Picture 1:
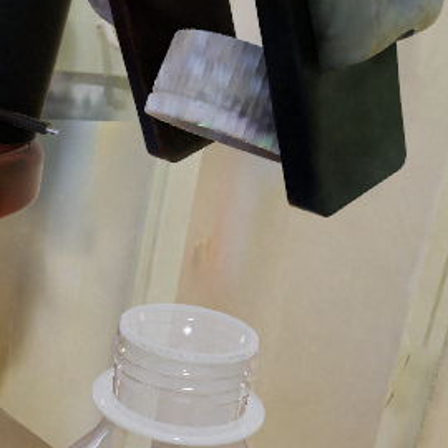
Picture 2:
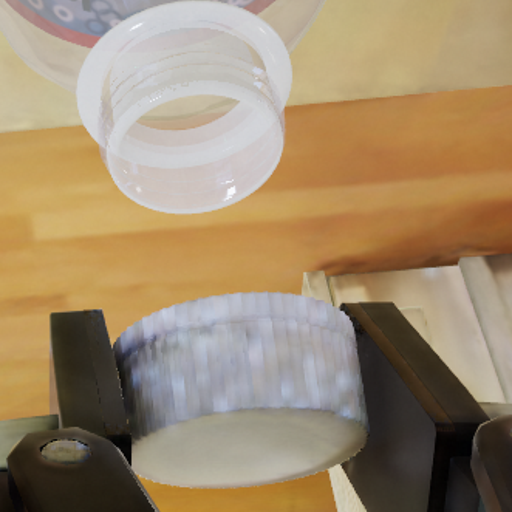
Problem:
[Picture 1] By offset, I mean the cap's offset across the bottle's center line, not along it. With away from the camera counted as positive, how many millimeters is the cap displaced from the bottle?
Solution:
1.5 mm
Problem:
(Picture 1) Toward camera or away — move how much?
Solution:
1.5 mm toward the camera.
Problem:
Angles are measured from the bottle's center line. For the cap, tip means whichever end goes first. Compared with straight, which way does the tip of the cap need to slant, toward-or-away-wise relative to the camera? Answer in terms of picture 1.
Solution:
Away from the camera
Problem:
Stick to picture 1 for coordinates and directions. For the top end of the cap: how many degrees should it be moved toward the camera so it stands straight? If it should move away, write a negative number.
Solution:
+10°
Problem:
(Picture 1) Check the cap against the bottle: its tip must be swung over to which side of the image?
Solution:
Right
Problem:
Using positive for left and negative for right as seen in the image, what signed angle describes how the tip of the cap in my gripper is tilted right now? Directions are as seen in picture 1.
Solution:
9°
